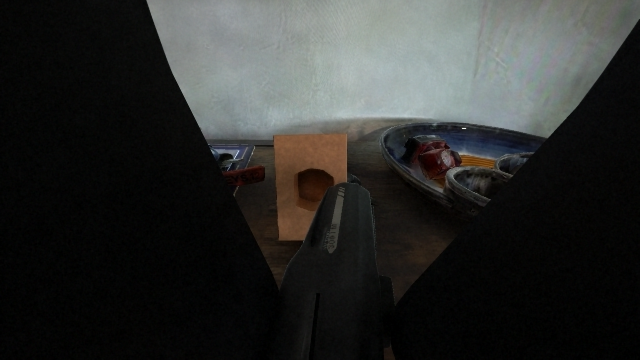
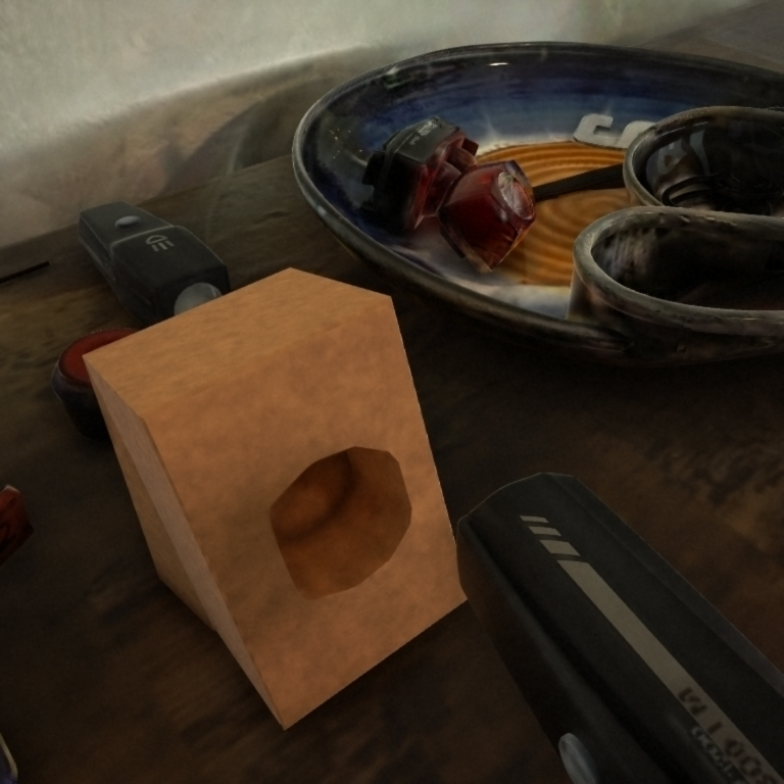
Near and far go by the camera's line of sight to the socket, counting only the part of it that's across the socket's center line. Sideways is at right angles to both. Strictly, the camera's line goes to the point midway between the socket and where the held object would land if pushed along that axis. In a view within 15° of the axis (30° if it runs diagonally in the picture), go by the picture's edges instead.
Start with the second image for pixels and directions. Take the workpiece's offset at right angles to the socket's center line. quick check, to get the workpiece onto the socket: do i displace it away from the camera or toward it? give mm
toward the camera, 12.5 mm
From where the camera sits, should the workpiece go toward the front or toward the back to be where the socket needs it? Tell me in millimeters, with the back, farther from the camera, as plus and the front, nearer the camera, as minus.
-12.5 mm
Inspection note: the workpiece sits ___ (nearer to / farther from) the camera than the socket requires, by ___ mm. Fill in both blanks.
Farther from, 12.5 mm
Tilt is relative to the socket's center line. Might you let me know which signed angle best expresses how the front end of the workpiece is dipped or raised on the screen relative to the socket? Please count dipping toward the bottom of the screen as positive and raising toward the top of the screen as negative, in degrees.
-17°
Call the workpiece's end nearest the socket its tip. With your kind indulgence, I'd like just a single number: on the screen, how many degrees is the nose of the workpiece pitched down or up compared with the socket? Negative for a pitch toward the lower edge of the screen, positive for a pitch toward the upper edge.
+17°
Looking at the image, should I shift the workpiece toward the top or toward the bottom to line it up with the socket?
Shift it toward the bottom of the image.
